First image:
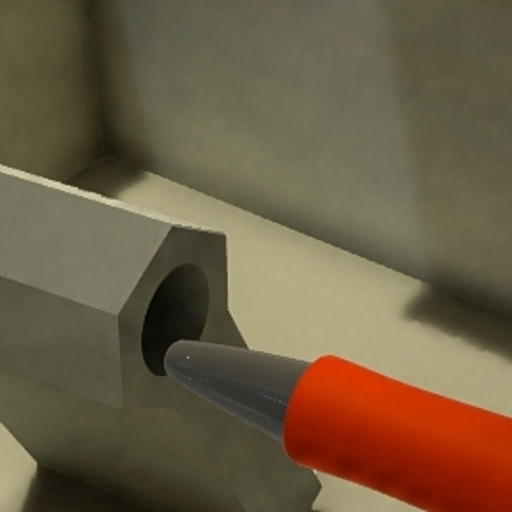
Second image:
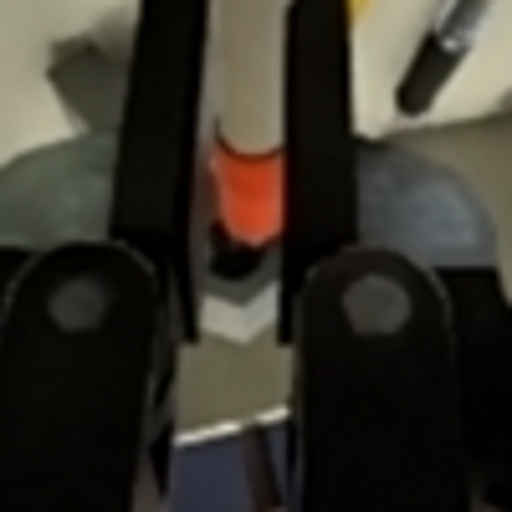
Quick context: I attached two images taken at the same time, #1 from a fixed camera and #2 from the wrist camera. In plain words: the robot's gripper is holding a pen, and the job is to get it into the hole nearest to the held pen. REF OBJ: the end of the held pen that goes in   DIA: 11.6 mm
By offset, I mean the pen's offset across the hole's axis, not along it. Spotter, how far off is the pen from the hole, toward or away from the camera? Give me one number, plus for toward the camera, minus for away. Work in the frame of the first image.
+3 mm

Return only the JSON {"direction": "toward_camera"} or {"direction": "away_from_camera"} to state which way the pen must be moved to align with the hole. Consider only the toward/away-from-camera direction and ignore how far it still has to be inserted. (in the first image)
{"direction": "away_from_camera"}

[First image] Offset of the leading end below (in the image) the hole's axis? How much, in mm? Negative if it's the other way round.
4

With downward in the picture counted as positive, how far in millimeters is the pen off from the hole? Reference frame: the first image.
+4 mm

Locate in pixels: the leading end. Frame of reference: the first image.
(173, 357)

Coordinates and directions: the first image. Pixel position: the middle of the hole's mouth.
(176, 319)

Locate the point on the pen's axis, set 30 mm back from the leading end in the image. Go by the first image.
(421, 448)

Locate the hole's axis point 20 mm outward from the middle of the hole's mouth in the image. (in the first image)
(334, 373)

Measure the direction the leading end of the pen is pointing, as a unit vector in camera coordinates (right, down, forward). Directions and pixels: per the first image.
[-0.84, -0.28, 0.46]

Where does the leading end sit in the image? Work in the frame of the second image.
(255, 234)

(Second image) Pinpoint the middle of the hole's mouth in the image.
(232, 248)

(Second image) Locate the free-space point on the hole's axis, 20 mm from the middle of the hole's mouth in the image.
(230, 220)

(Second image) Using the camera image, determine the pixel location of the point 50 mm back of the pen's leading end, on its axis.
(254, 139)

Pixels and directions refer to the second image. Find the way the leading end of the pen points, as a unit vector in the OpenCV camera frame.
[-0.05, 0.34, 0.94]

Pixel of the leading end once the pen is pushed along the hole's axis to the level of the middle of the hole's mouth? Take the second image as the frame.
(255, 237)

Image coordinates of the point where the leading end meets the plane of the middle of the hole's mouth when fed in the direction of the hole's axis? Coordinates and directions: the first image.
(152, 349)

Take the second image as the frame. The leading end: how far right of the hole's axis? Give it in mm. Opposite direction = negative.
4
